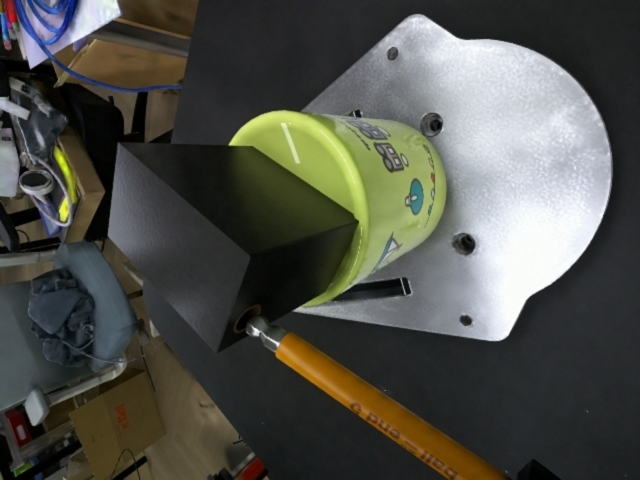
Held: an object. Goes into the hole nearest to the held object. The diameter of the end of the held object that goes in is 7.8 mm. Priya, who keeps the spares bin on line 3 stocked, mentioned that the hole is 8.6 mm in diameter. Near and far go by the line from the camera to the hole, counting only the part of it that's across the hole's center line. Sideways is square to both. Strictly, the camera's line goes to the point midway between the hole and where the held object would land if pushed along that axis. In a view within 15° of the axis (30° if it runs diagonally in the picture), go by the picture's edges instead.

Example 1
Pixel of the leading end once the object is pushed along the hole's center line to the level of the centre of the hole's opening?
[246, 317]
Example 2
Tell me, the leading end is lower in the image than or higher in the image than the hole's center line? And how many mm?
higher, 0.1 mm
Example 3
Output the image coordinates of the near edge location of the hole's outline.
[243, 314]
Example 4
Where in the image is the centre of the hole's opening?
[247, 318]
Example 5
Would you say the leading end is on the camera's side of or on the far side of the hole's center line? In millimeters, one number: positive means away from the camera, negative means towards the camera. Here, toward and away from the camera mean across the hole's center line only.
-1.6
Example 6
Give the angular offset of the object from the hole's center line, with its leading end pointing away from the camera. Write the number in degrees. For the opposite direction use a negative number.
-2
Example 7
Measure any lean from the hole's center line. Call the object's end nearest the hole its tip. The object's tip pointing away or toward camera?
toward
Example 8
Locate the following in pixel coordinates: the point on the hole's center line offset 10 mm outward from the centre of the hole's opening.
[271, 341]
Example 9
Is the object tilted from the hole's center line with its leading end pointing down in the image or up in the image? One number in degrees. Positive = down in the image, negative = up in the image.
9
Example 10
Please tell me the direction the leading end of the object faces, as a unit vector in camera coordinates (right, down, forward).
[-0.83, -0.46, 0.31]
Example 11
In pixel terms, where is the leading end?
[251, 321]
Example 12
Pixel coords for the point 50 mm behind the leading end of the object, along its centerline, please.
[413, 432]
